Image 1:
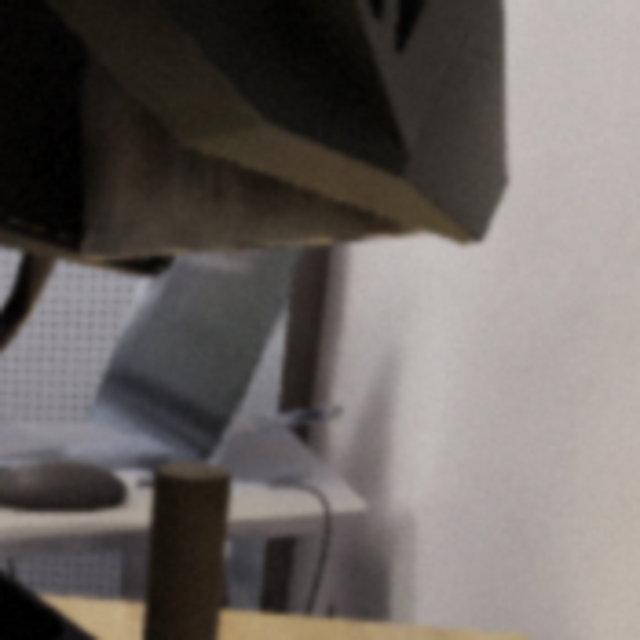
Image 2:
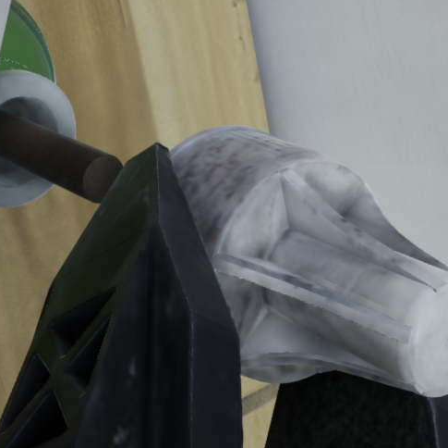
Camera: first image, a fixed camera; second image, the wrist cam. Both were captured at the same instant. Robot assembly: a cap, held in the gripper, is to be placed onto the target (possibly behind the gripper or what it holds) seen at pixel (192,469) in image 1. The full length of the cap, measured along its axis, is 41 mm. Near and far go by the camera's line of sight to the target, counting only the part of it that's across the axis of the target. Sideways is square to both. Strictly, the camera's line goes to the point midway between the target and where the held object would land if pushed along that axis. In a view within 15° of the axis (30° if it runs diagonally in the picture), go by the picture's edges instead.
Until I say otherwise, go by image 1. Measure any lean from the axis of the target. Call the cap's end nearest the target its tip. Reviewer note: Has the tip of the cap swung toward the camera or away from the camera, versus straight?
The tip has swung 5° toward the camera.
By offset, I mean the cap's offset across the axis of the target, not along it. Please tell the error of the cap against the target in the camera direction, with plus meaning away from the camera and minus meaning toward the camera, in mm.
-3.0 mm
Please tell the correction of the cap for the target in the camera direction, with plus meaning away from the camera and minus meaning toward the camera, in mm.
+3.0 mm
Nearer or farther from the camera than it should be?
nearer
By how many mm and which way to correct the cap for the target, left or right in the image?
3.3 mm left
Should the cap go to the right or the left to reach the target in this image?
The left
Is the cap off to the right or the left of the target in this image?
The right
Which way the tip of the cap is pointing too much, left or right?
It points too much to the right.
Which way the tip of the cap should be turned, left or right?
It should be turned to the left.
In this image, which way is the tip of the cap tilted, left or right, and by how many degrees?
Right, 5 degrees
